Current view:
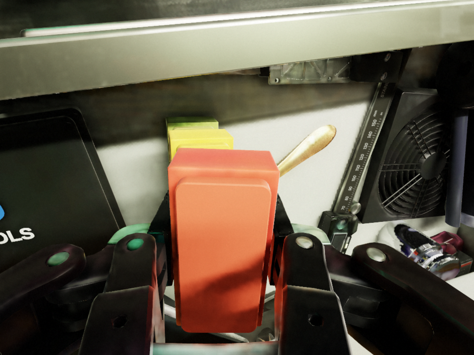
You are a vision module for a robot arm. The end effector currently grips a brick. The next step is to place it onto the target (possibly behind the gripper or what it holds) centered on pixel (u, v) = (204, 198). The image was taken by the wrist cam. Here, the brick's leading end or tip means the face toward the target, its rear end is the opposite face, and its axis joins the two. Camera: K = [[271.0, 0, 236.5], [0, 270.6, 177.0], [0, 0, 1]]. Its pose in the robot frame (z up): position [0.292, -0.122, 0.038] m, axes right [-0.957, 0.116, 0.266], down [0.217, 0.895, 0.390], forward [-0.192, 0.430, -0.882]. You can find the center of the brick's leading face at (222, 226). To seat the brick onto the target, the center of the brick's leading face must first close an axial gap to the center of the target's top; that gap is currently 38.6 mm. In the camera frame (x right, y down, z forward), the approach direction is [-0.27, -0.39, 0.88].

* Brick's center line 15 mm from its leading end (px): (221, 251)
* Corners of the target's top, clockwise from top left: (175, 146), (231, 144), (228, 241), (180, 247)
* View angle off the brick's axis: 34 degrees
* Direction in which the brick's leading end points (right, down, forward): [-0.03, -0.40, 0.92]
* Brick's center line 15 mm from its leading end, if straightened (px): (231, 250)
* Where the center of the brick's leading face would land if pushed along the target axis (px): (206, 185)
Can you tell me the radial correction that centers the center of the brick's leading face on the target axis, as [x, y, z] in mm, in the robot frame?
[1.9, 7.6, 0.0]
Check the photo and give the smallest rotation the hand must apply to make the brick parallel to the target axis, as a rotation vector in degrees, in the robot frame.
[-2, -14, 0]
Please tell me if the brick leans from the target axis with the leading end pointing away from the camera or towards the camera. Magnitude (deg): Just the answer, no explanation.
4 degrees away
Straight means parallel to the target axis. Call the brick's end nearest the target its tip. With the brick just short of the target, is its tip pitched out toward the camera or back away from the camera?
Back away from the camera
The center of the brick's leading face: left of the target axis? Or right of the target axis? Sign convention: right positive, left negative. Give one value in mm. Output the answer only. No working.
3.0
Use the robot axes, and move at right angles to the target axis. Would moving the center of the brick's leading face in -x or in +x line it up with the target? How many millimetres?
1.9 mm +x
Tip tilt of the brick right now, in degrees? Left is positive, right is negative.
-13°
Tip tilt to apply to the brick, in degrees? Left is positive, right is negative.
+13°
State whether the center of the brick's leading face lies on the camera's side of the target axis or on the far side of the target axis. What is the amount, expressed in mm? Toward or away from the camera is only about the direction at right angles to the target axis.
7.2 mm to the camera's side
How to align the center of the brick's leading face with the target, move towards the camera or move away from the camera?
Away
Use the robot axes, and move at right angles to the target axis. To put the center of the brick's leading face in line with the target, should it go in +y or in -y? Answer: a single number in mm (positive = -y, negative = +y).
-7.6
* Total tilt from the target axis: 14 degrees
